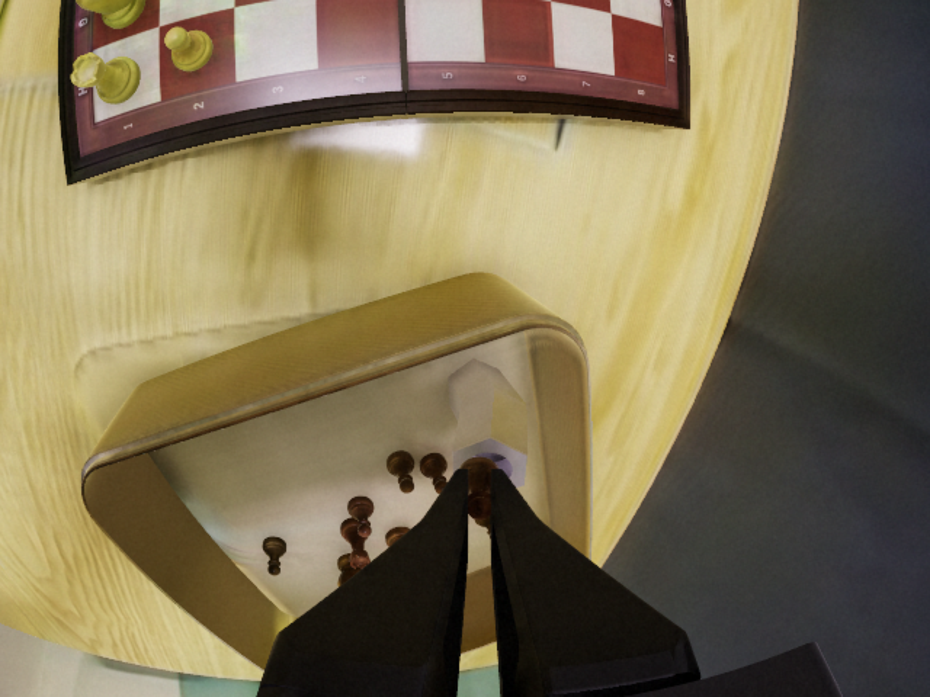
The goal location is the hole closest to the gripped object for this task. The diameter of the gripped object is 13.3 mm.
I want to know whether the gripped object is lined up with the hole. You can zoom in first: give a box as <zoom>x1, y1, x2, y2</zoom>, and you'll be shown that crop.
<zoom>380, 330, 560, 510</zoom>
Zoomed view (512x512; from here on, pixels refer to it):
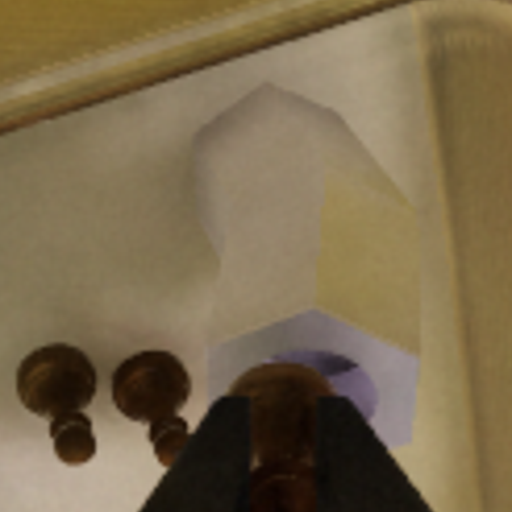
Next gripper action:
Tilt the gripped object's back end 3.5° left and 12.3° farther from the camera, pivoting on its leading end. Shift the gripped object 3.1 mm right and 7.8 mm farther from the camera. Then push it straight in.
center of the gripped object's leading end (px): (281,411)
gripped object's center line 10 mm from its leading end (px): (281,464)
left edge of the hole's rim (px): (244,391)
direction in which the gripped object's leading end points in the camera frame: [0.03, -0.27, 0.96]
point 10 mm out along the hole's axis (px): (305,459)
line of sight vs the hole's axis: 44.2°
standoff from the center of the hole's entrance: 10.5 mm
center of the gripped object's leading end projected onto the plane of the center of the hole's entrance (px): (289,347)
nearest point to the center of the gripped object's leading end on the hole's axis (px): (305,462)
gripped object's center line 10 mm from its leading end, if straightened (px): (273,479)
